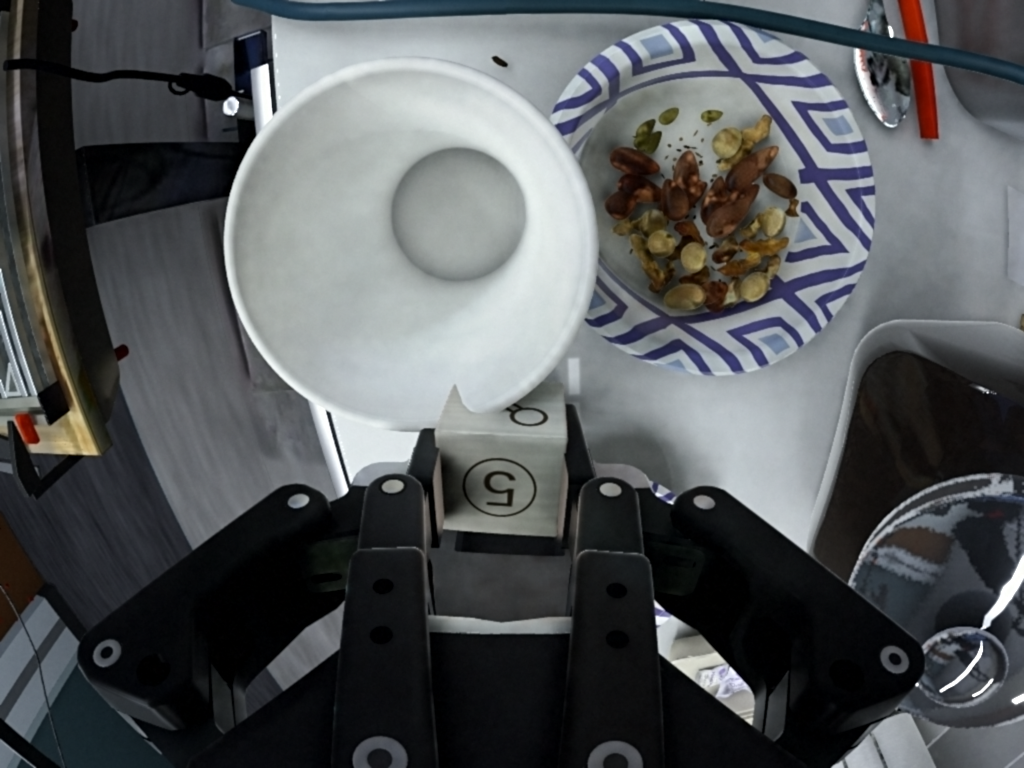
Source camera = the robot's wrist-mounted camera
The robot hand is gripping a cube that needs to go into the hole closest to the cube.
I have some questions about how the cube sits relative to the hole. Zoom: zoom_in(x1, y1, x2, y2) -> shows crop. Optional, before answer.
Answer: zoom_in(330, 370, 630, 670)
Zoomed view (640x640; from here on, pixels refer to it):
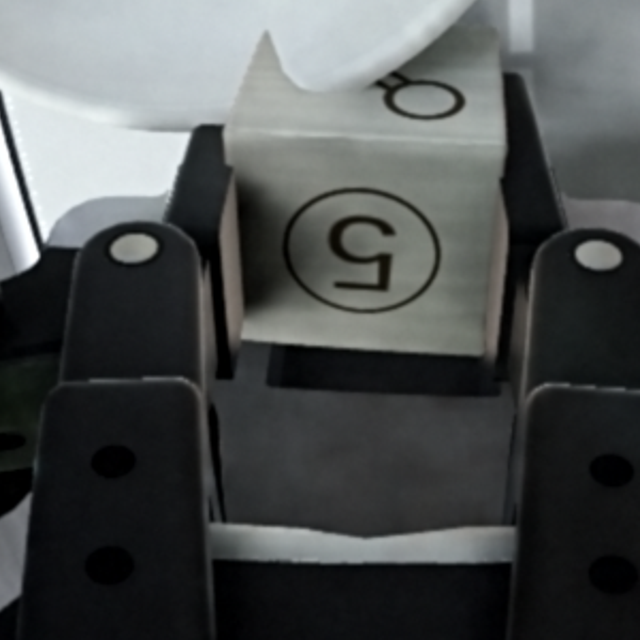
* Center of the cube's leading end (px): (369, 274)
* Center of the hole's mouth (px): (385, 318)
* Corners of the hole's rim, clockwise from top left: (286, 247), (486, 257), (501, 397), (264, 387)
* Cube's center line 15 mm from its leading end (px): (371, 180)
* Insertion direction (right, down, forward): [-0.05, 0.91, 0.42]

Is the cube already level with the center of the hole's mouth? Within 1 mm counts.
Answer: No
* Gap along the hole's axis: 13.8 mm

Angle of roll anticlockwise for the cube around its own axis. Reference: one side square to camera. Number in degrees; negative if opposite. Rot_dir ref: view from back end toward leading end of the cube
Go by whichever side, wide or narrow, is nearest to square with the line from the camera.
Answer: -4

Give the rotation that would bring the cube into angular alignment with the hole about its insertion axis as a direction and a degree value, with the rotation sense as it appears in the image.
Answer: anticlockwise 3 deg

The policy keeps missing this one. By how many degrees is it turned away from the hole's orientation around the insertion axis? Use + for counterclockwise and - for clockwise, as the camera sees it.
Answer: -3°

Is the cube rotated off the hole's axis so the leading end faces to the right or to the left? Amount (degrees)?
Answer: Right, 1°

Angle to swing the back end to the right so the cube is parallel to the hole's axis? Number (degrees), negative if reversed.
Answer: 1

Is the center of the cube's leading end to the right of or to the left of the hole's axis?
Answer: Left

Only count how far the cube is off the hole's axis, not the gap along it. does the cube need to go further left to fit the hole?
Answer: no

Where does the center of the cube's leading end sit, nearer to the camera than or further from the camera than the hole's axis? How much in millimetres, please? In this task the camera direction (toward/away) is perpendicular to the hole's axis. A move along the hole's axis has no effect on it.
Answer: Nearer, 7.4 mm

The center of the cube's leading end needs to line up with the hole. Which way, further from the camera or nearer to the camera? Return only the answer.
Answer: Further
